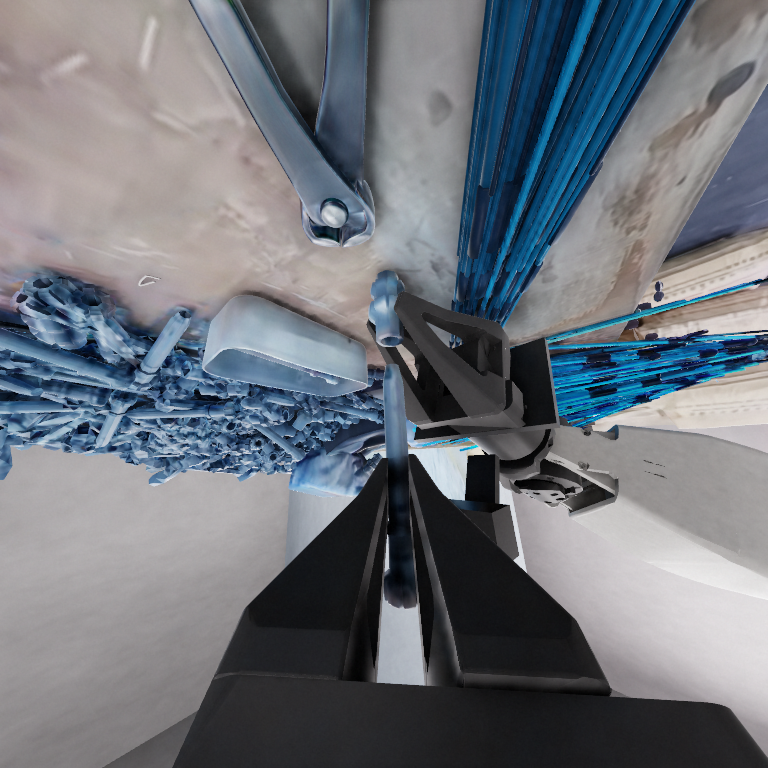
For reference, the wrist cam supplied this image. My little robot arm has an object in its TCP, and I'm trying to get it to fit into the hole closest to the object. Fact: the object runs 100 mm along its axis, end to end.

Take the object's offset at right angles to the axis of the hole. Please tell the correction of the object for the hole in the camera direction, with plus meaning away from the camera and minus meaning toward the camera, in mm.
+2.4 mm
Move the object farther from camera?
Yes
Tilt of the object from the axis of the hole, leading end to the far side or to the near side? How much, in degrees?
1° to the near side
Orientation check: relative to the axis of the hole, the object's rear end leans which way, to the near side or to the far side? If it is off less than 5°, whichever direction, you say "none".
none
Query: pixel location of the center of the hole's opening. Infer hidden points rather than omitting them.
[390, 341]
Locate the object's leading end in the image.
[391, 366]
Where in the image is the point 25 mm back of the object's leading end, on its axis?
[394, 413]
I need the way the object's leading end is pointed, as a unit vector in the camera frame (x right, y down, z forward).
[-0.05, -0.96, 0.29]
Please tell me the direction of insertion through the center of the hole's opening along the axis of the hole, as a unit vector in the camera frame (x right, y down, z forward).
[-0.05, -0.95, 0.30]
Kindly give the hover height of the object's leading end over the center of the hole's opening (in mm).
15.7
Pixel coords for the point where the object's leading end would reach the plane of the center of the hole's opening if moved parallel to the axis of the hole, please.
[390, 339]
